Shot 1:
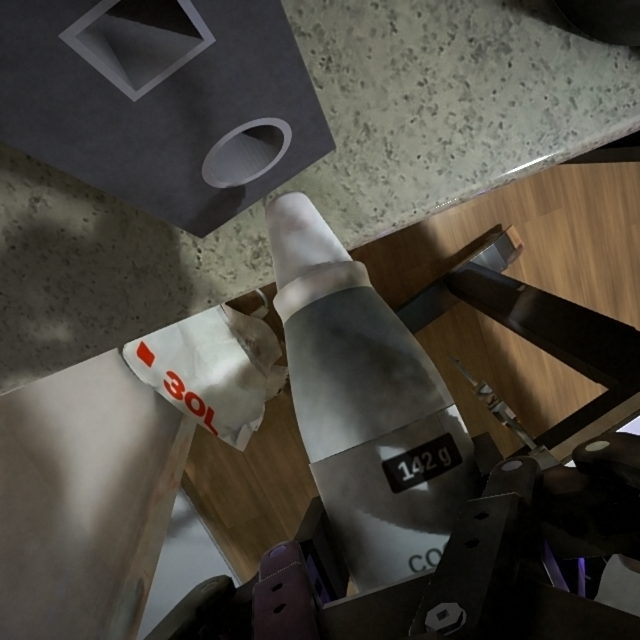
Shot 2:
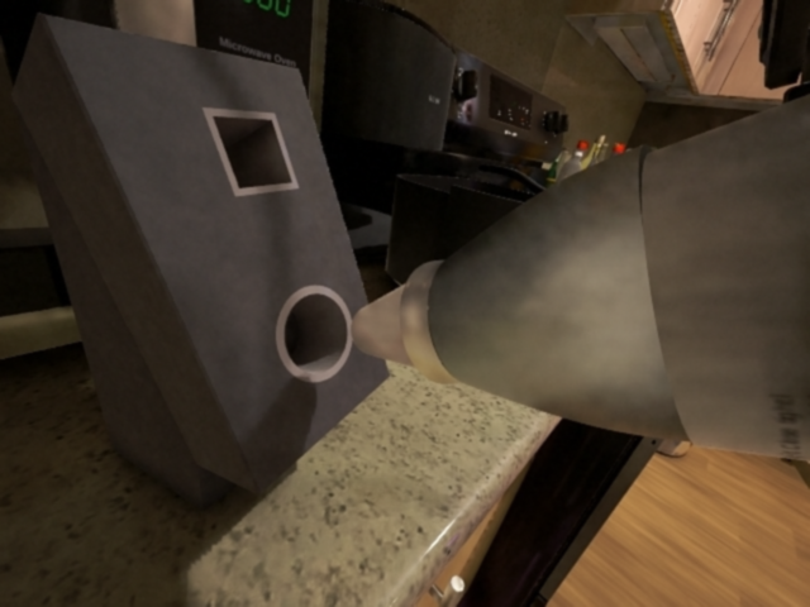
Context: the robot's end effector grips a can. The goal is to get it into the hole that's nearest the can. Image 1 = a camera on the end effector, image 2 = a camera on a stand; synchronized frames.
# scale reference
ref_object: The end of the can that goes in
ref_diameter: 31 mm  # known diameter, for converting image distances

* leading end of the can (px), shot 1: (284, 201)
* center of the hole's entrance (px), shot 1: (248, 155)
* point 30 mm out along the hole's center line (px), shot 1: (285, 217)
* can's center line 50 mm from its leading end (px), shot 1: (332, 316)
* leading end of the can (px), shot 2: (366, 330)
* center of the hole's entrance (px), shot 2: (318, 333)
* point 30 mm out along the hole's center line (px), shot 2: (372, 333)
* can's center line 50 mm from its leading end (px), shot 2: (477, 317)
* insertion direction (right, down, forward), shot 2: [-0.81, 0.05, 0.59]
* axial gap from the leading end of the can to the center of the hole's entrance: 24.4 mm
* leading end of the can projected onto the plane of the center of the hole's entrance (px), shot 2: (323, 331)
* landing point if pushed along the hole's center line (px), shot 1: (254, 151)
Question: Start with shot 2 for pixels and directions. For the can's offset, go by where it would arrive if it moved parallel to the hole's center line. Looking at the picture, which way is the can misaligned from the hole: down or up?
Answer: Up
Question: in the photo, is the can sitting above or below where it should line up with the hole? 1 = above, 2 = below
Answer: 1
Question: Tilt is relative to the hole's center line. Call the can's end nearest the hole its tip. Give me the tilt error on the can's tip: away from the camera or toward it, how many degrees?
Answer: Away from the camera, 10°
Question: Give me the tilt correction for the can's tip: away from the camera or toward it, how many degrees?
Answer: Toward the camera, 10°
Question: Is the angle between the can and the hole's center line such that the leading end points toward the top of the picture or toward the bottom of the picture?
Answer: down
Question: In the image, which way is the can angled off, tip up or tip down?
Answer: Tip down
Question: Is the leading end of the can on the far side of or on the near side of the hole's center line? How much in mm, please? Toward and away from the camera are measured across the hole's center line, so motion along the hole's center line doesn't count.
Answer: far side, 2.7 mm
